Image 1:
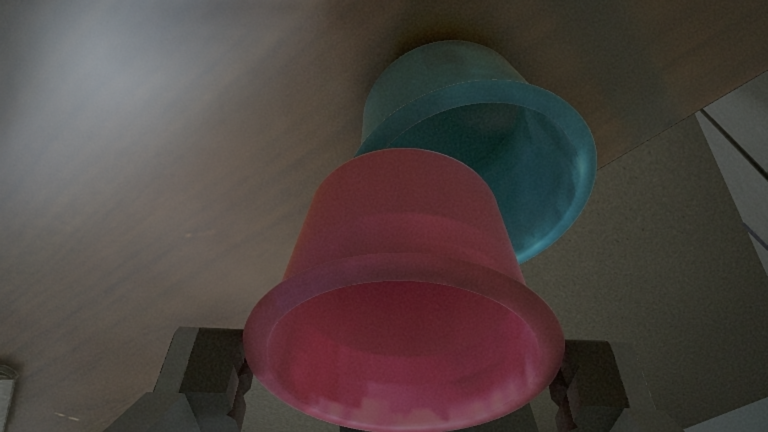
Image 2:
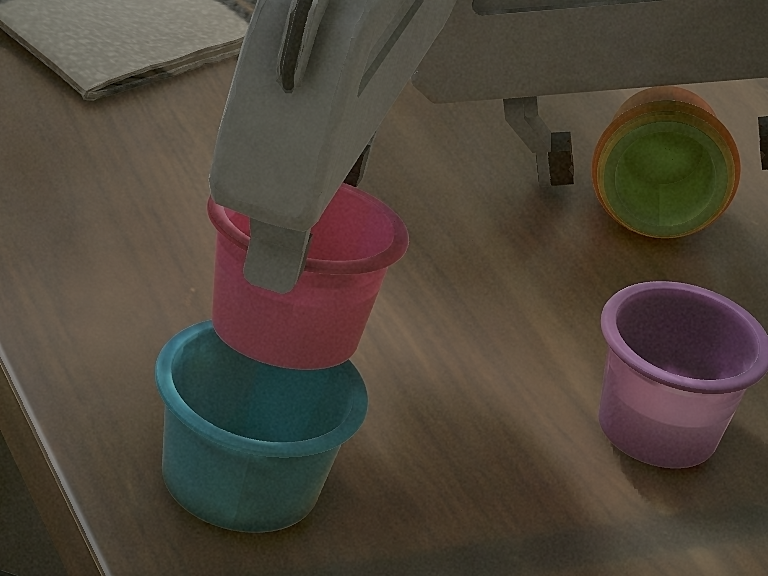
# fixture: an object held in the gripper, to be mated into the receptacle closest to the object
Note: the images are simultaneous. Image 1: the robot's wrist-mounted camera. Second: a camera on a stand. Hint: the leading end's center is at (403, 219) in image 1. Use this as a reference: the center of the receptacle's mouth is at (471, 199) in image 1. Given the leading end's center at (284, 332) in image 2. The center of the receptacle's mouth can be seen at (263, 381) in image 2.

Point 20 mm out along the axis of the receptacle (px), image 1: (488, 247)
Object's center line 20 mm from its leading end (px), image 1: (402, 275)
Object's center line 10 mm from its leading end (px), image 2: (289, 308)
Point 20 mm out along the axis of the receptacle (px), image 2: (273, 336)
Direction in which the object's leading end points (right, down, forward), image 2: [-0.20, 0.87, 0.46]
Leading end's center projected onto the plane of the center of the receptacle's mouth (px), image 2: (280, 348)
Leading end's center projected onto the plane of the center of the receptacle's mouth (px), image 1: (400, 203)

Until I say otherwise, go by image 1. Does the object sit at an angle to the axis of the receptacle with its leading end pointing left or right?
Right

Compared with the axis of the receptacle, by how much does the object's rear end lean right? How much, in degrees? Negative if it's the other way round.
-8.3

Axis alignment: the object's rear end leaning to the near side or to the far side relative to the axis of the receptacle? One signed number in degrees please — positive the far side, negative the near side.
0.0

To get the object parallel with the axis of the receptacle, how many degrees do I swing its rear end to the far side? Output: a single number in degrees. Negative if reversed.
0.0

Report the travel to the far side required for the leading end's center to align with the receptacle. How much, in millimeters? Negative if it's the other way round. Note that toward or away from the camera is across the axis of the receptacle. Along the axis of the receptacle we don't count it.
6

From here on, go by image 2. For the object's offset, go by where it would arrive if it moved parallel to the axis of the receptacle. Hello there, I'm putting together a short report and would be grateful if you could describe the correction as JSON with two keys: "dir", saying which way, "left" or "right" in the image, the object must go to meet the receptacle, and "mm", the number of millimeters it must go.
{"dir": "left", "mm": 3}
